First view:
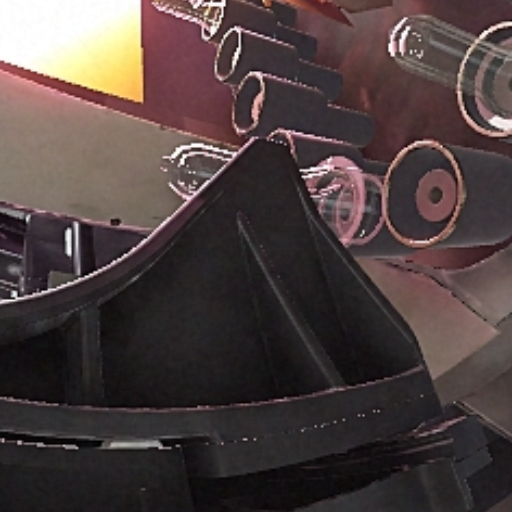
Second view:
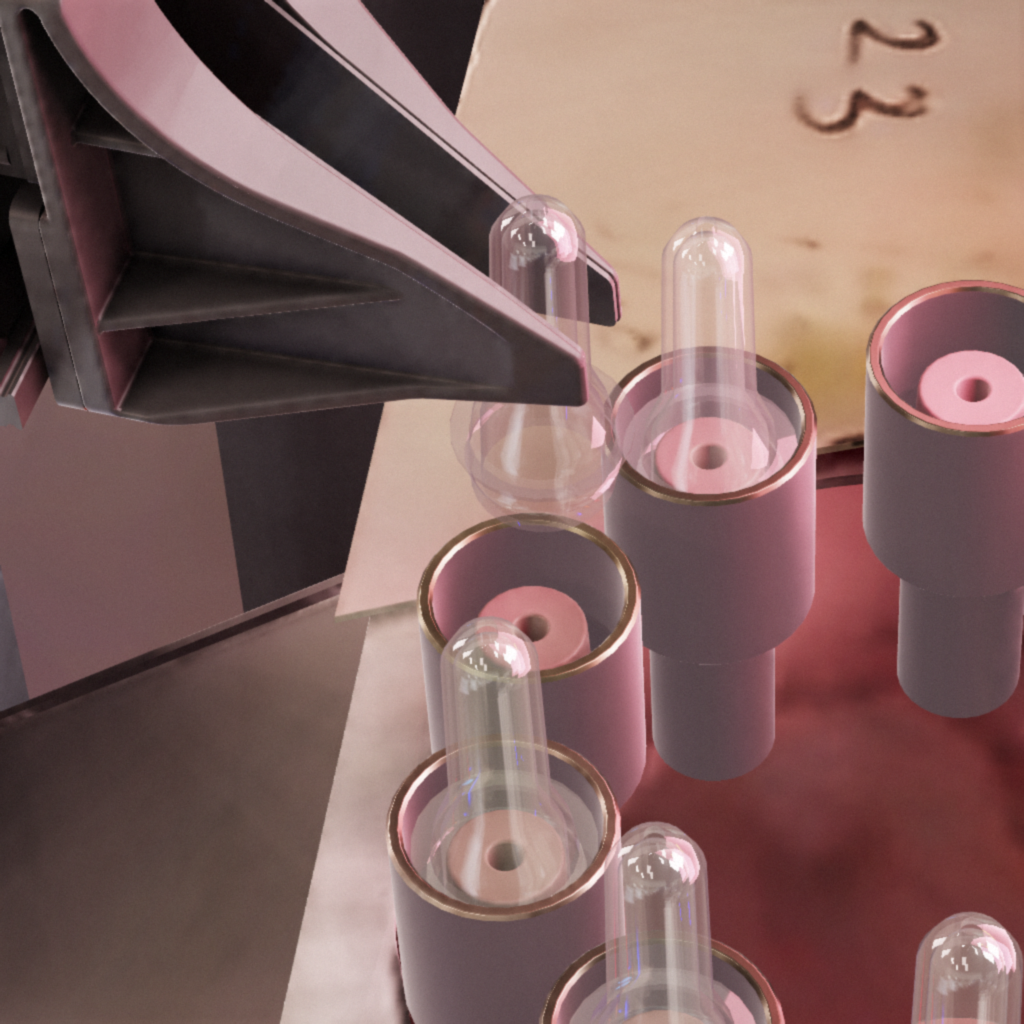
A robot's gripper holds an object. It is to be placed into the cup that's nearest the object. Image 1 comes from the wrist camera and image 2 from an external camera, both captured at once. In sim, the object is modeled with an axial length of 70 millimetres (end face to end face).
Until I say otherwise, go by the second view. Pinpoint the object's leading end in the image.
(543, 474)
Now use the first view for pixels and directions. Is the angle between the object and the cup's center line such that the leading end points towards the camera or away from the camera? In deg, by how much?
Away, 1 degree
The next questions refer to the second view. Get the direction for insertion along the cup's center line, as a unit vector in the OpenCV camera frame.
[0.05, 0.66, 0.75]
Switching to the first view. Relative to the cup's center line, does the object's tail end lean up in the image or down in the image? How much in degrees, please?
Up, 4 degrees
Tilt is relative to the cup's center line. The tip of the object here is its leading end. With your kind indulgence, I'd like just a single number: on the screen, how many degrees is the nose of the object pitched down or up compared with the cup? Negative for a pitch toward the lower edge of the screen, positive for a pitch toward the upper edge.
-4°
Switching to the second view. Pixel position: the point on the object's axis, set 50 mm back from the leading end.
(538, 284)
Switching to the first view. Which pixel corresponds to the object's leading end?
(359, 208)
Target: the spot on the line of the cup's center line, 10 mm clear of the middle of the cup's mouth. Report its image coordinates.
(399, 192)
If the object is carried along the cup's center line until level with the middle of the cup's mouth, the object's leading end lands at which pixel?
(398, 211)
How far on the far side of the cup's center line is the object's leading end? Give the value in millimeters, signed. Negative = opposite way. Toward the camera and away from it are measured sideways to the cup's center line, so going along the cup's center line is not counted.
9.5
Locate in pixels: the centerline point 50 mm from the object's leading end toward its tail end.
(228, 181)
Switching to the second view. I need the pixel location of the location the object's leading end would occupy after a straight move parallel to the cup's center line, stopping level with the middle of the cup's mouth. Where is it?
(548, 545)
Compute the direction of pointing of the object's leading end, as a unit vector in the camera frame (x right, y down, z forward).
[0.02, 0.61, 0.79]
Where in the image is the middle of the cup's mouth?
(528, 594)
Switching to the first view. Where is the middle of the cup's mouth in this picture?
(419, 194)
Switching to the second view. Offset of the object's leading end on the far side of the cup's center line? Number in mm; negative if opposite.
10.9
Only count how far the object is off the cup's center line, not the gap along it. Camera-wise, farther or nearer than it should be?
Farther
